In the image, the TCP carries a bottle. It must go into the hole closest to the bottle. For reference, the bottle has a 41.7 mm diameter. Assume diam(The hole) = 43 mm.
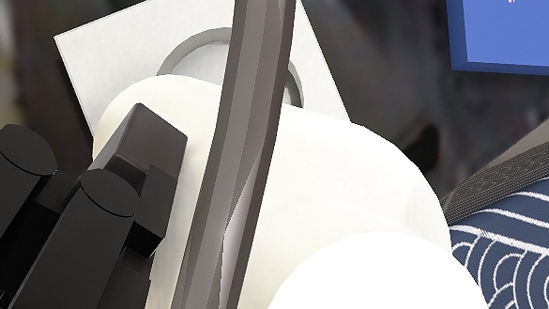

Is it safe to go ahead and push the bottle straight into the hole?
Not yet. Tilt the bottle's rear end 11 degrees left and 9 degrees up in the image, pivoting on its leading end. Shift the bottle 15.0 mm right and 14.2 mm up in the image. Then slide it straight in.
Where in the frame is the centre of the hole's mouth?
(227, 102)
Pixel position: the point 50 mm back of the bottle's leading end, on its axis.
(192, 172)
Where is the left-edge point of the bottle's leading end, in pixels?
(92, 152)
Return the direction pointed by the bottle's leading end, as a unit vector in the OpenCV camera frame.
[-0.24, -0.05, 0.97]
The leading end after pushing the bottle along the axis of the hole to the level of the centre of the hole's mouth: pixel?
(173, 152)
